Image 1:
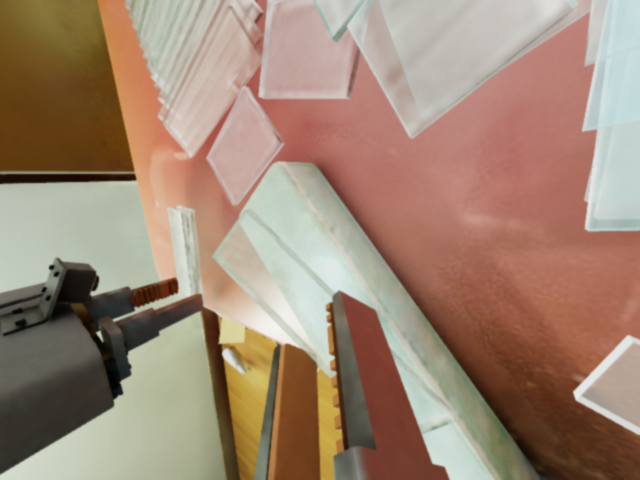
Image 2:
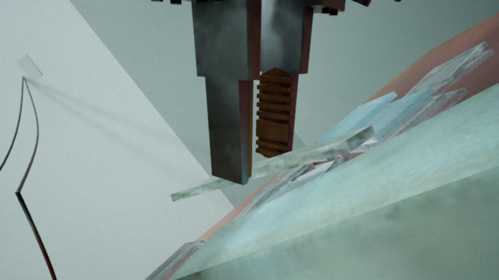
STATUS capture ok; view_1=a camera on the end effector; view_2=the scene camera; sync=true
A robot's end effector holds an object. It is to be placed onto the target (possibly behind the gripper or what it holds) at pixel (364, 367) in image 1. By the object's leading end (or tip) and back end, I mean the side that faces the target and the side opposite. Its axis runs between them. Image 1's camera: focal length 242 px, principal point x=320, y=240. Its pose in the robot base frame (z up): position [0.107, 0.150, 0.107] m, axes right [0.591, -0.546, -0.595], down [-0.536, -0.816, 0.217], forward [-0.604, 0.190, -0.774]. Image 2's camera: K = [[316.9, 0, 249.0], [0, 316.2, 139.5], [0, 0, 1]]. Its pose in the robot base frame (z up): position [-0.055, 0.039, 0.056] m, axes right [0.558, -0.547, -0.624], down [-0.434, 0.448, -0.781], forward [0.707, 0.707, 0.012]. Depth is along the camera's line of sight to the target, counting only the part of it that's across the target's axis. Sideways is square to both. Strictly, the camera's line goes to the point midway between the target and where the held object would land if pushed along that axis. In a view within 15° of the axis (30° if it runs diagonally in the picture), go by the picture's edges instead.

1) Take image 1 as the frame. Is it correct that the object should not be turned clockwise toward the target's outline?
No
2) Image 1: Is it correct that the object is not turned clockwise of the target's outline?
Yes
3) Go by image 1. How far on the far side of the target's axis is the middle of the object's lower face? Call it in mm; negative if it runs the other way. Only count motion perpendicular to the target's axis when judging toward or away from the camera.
-18
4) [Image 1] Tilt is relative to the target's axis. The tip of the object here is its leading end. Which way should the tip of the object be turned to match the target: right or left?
Right
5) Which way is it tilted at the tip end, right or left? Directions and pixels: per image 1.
left
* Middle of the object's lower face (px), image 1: x=325, y=325
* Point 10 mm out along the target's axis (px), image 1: x=352, y=383
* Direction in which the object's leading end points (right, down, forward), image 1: [0.32, -0.27, 0.91]
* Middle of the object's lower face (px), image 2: x=258, y=173
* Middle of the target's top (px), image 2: x=310, y=198
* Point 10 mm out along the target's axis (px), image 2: x=292, y=176
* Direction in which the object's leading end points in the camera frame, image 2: [0.36, 0.93, -0.01]
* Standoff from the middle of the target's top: 16 mm
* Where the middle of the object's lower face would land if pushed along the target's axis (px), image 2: x=281, y=202
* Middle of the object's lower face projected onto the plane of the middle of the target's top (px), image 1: x=347, y=306
